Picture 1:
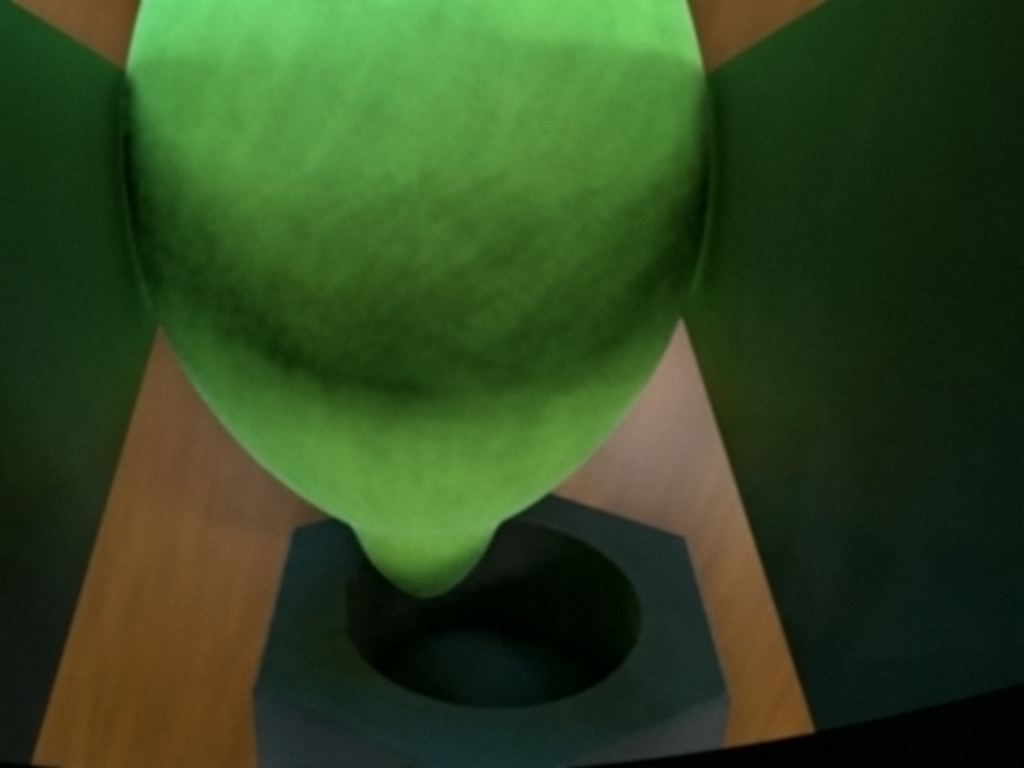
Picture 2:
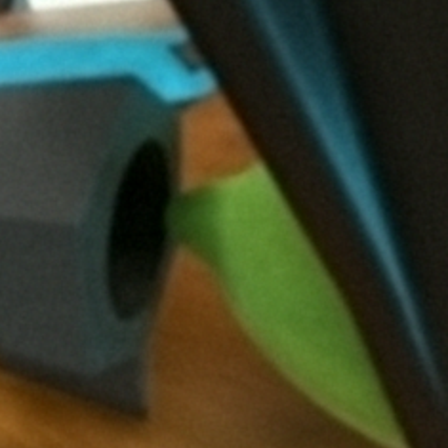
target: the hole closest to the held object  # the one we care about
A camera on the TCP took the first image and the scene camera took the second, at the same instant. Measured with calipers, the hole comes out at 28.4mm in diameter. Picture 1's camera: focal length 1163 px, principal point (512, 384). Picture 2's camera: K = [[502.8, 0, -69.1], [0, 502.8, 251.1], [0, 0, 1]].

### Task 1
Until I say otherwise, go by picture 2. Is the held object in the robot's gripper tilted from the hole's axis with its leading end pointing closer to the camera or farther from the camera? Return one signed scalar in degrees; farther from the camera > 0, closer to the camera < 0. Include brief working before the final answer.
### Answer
If it were straight, the held object would be seen about 75° from end-on
It's seen about 81° from end-on
Its tail end leans 81 - 75 = 6° farther from the camera, so its leading end points closer to the camera
Answer: -6
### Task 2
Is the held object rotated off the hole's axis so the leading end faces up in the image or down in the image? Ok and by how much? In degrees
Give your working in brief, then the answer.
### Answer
Leading end at (165, 210)
10 mm back along its center line: (237, 225)
If it were straight, that would be at (238, 217)
The difference has a component of 8.3 px down in the image
At about 6.88 px/mm, that's 8.3 / 6.88 = 1.2 mm
Its tail end leans asin(1.2 / 10) = 7° that way, so its leading end points up in the image
Answer: Up, 7 degrees
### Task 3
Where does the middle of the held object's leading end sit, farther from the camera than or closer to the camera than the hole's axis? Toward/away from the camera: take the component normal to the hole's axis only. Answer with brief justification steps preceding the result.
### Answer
Picture 2: leading end at (165, 210), hole at (142, 231)
Picture 1: leading end at (426, 593), hole at (492, 603)
Let g be the gap along the axis, d the offset away from picture 2's camera, and s the offset downward in picture 2
s ≈ -3.6 mm
In picture 2 it looks 2.9 mm out along the axis: 0.96 g + 0.29 d + 0.01 s = 2.9
In picture 1 it looks -6.2 mm across the axis (right is positive): -0.9 d + 0.44 s = -6.2
Solving: g = 1.5 mm, d = 5.1 mm
Answer: Farther
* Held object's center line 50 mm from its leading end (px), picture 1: (418, 36)
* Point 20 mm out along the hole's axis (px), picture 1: (501, 419)
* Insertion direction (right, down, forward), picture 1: [-0.05, 0.89, 0.46]
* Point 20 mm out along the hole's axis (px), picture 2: (303, 250)
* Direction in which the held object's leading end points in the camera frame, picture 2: [-0.81, -0.26, 0.53]
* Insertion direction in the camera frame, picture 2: [-0.76, -0.14, 0.63]
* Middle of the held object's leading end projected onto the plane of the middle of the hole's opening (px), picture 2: (156, 210)
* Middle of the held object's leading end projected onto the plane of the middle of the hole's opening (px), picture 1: (426, 605)
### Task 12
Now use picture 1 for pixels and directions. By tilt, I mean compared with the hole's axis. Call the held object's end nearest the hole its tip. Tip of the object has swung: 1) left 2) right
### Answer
2
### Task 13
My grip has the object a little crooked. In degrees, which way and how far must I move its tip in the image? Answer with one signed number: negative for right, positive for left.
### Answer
2°
